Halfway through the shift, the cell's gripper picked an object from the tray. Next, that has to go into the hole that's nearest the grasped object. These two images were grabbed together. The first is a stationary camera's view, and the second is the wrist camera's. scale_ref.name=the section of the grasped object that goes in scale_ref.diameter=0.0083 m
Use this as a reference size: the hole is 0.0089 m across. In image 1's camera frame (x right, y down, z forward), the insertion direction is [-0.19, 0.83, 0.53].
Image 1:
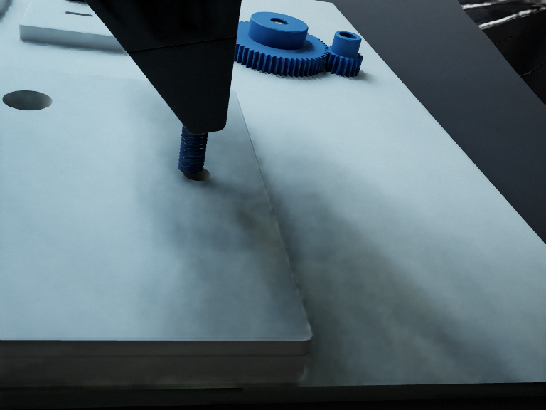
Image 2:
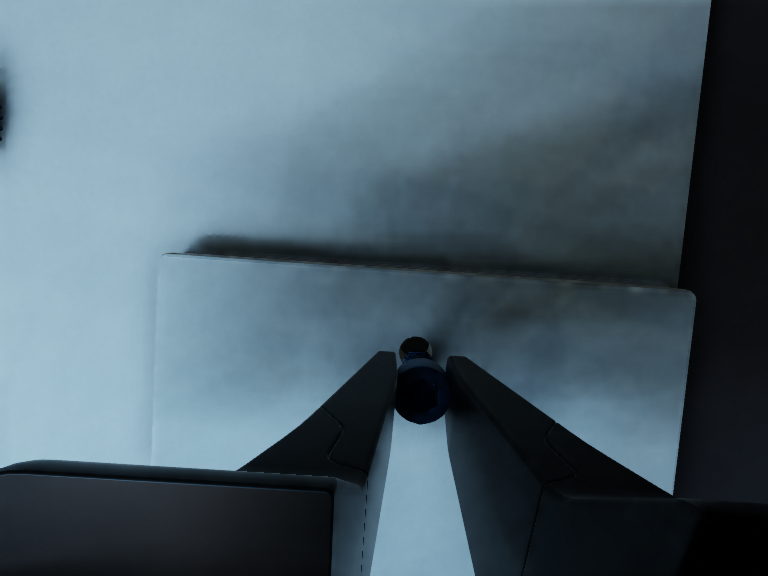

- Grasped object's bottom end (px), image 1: [190, 167]
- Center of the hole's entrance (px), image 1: [197, 173]
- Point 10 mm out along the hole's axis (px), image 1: [201, 146]
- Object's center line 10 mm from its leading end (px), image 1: [194, 140]
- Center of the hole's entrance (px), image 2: [415, 352]
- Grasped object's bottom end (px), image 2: [417, 363]
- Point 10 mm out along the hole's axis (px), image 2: [416, 360]
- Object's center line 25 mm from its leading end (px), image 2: [421, 391]
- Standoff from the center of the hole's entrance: 2.3 mm
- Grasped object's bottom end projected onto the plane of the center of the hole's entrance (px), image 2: [417, 361]
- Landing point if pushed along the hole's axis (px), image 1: [189, 173]
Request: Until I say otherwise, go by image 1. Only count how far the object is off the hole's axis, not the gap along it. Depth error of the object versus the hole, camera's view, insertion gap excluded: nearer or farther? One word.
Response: nearer
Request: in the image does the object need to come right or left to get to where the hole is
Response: right
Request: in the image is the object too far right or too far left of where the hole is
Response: too far left
